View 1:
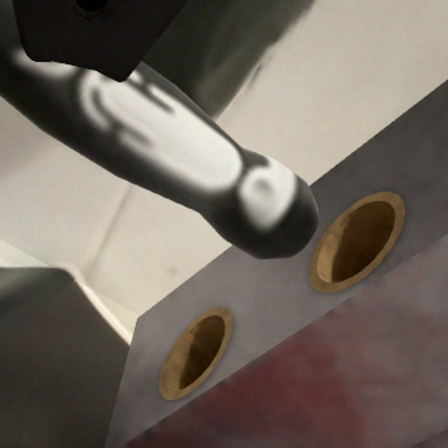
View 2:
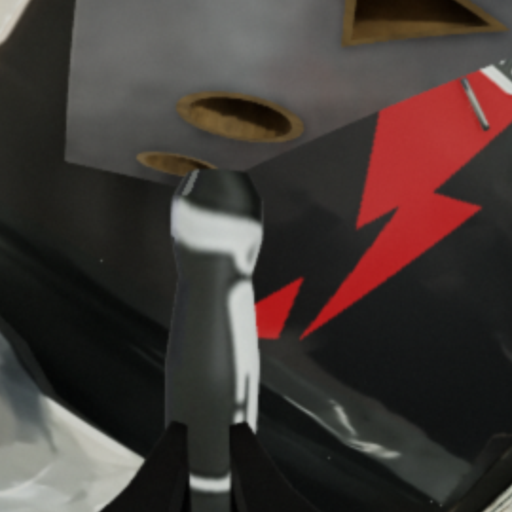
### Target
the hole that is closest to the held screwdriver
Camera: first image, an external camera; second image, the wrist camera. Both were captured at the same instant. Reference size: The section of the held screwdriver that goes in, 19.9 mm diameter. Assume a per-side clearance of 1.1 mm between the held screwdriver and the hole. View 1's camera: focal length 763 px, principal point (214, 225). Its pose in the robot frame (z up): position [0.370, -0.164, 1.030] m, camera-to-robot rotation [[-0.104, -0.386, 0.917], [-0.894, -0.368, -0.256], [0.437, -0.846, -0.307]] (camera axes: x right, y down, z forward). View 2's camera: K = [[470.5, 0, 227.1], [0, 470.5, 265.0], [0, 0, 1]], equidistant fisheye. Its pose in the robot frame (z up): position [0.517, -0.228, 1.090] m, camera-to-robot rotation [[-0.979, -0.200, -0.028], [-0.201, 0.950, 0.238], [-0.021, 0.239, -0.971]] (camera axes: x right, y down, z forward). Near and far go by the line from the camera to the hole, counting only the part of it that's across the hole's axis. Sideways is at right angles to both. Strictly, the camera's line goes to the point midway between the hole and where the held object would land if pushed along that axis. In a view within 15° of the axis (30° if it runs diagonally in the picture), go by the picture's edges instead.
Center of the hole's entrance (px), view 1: (354, 241)
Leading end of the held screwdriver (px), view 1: (295, 230)
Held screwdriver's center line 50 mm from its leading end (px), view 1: (109, 106)
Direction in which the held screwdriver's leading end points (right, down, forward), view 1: [0.75, 0.47, 0.47]
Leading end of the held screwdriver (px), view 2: (218, 174)
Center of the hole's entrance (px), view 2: (239, 119)
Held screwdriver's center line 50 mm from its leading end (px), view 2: (211, 398)
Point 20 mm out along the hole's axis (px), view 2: (222, 211)
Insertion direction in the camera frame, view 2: [0.18, -0.98, 0.05]
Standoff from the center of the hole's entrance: 11 mm
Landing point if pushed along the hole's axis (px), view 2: (227, 128)
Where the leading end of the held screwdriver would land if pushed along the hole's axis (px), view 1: (329, 258)

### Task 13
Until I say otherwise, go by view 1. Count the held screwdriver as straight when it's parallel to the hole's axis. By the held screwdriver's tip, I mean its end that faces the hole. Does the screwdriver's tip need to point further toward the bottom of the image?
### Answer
Yes

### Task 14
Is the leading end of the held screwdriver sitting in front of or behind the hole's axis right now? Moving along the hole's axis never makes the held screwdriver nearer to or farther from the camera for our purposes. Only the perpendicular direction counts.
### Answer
Behind

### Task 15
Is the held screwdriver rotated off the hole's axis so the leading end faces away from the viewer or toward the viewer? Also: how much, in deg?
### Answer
Away, 8°

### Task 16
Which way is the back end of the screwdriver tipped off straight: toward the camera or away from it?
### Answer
The back end is tipped toward the camera.

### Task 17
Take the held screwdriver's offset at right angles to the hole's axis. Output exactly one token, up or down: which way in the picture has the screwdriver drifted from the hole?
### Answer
down

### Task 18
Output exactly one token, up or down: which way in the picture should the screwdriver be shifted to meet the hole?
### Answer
up
